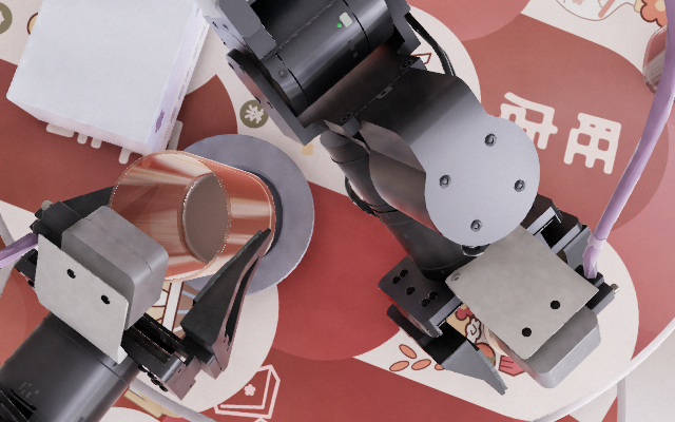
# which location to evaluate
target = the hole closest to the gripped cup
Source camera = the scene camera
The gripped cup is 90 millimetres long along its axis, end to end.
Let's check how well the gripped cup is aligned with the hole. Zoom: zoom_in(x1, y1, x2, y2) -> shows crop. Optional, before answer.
zoom_in(120, 120, 340, 340)
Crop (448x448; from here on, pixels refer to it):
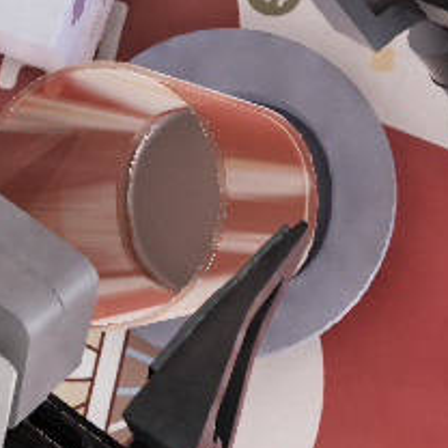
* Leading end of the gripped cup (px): (221,201)
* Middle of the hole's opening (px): (229,192)
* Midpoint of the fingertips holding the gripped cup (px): (198,161)
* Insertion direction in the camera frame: [-0.07, 0.10, 0.99]
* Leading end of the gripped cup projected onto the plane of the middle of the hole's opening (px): (224,205)
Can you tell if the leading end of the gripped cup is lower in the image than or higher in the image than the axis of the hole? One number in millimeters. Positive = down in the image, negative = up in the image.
4
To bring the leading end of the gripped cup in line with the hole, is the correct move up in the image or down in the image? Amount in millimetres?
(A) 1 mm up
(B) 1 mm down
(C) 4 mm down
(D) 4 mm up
D
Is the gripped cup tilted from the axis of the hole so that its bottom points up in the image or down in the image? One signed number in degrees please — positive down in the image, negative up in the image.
-4
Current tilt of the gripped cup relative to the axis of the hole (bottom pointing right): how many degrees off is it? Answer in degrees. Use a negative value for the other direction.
16
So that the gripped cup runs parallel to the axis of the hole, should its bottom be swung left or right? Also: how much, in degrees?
Left, 16 degrees
